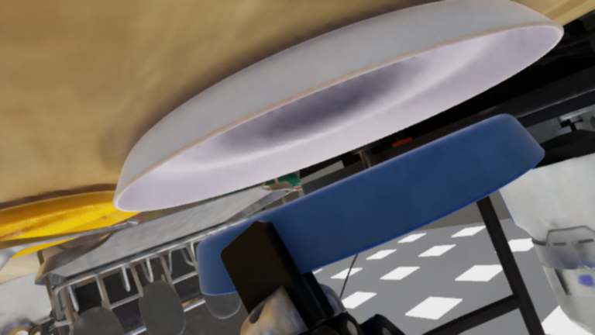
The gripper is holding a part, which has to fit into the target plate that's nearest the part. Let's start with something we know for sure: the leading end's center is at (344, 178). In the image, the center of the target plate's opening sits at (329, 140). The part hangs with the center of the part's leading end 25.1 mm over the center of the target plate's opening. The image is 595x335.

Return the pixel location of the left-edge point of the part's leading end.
(209, 236)

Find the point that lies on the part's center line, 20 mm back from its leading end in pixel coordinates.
(358, 211)

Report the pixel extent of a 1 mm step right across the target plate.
1.7

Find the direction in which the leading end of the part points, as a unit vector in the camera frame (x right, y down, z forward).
[-0.39, -0.92, 0.07]

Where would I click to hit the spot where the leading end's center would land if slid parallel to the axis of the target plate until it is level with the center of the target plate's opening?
(328, 137)

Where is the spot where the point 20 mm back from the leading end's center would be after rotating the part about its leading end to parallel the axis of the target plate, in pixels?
(356, 212)

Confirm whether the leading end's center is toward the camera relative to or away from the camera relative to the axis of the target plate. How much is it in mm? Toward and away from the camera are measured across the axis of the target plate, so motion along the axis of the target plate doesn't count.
Hard to tell from this view: somewhere between 24 mm toward and 2 mm toward. I'd look again from closer, or from another side.

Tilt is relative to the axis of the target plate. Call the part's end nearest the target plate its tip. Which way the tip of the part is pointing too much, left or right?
It points too much to the left.

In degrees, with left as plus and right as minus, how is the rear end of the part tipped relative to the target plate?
-3°

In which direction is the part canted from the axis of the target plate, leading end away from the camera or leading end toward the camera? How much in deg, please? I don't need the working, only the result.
Toward, 1 degree

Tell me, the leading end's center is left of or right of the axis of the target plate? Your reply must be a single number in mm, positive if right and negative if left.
0

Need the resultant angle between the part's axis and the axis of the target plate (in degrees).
3 degrees
